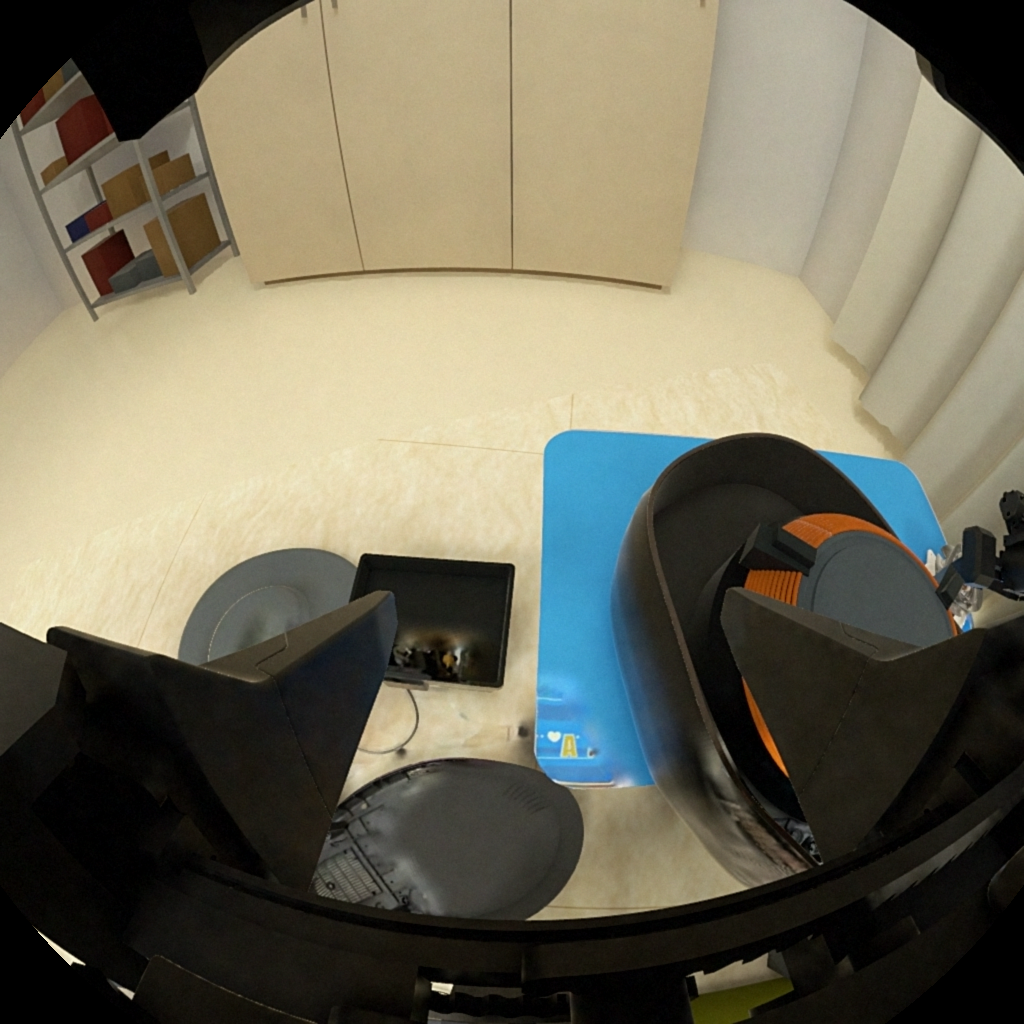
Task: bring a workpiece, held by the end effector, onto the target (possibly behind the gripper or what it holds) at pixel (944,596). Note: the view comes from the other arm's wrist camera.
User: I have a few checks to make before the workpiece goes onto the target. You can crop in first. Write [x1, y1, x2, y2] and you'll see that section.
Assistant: [864, 530, 1024, 690]
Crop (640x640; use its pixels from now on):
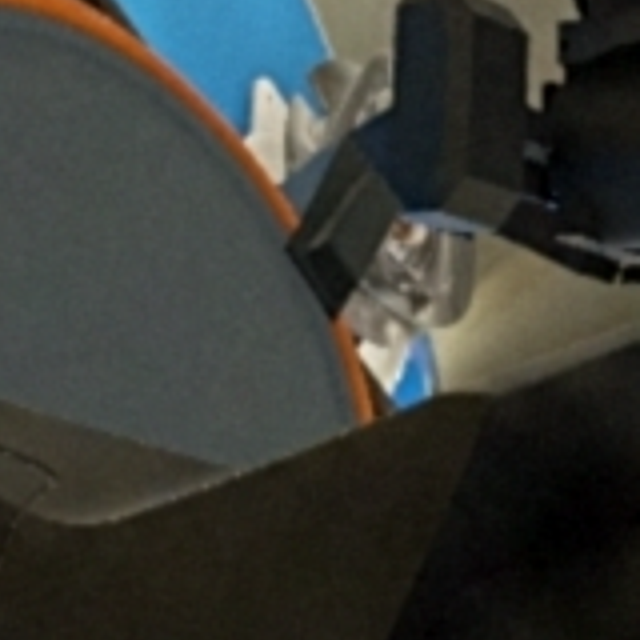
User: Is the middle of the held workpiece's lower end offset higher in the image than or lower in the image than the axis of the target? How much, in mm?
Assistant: higher, 9.0 mm
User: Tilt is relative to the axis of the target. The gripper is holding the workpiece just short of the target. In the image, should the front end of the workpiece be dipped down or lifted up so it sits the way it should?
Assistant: down
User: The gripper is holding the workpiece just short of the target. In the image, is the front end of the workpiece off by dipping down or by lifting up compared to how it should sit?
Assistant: up
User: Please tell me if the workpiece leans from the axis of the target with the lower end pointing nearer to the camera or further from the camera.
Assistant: further
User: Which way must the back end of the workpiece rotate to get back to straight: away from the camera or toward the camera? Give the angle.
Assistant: Away from the camera, 2.8°
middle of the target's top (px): x=323, y=264
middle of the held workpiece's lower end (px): x=368, y=202
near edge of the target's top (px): x=254, y=312
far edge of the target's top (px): x=383, y=221
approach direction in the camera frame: [0.00, 0.56, 0.83]
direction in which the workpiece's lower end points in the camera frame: [0.03, 0.45, 0.89]
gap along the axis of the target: 27.8 mm
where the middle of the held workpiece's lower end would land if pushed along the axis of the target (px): x=315, y=240
